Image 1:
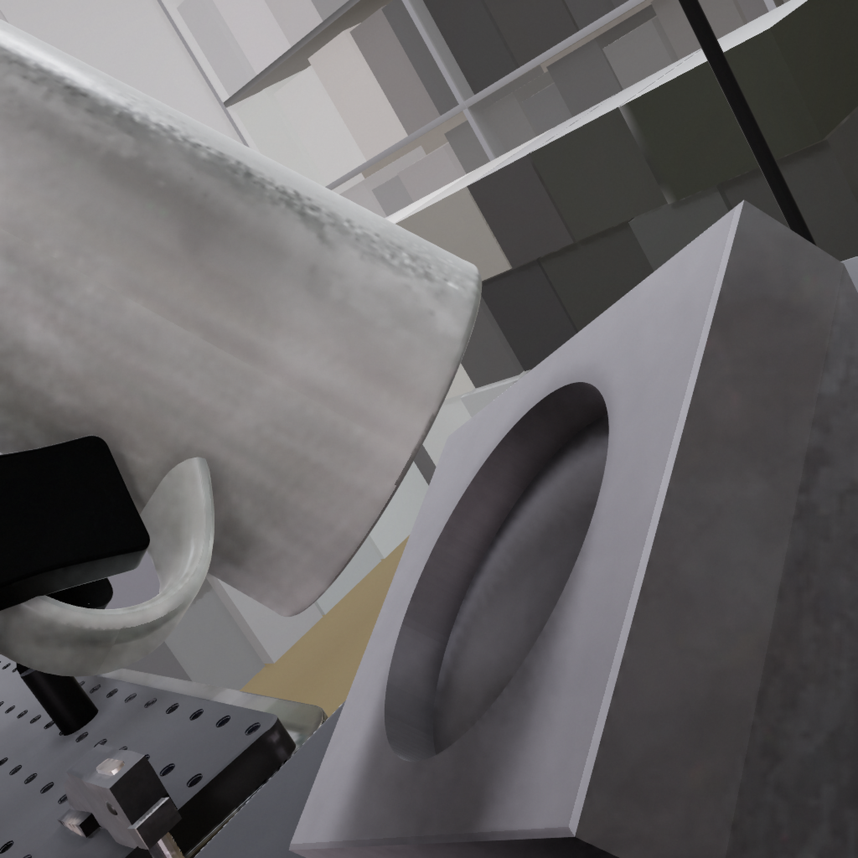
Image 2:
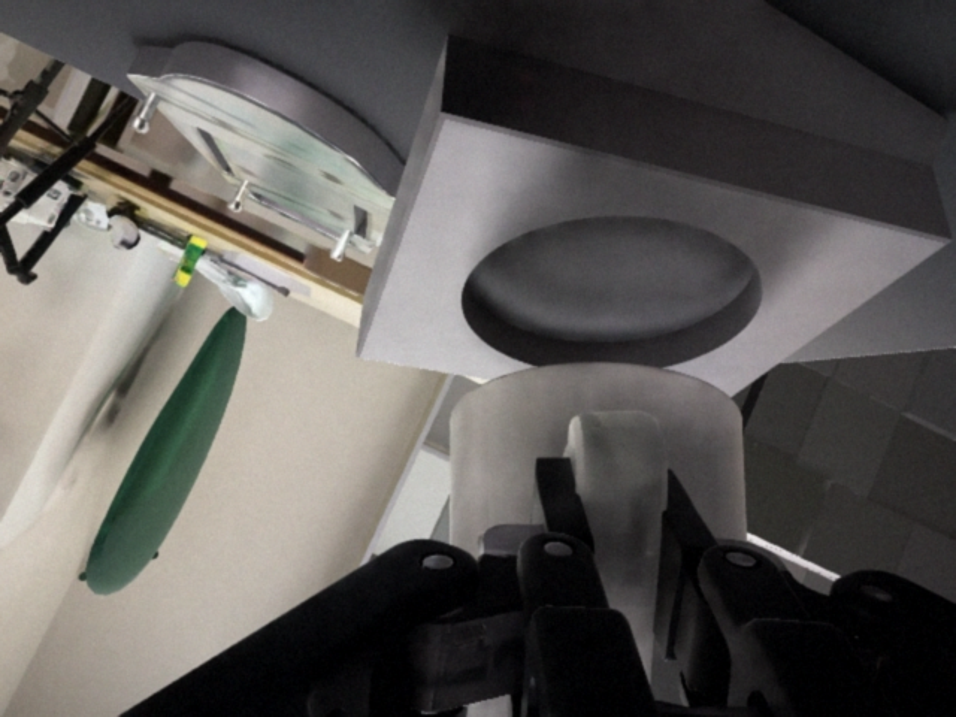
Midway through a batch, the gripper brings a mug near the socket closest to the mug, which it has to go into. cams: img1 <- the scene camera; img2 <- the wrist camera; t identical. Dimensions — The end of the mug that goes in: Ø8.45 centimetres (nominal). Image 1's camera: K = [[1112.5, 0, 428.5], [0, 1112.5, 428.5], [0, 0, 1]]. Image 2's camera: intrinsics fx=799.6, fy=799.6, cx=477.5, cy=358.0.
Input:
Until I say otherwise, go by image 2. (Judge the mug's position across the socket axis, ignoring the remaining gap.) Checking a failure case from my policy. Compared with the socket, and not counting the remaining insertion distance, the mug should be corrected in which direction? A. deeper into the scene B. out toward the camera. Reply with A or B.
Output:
B
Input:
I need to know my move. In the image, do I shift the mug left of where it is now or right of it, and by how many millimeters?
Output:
Right of it, 5.4 mm
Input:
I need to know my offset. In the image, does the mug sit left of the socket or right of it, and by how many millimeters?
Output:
Left of it, 5.4 mm
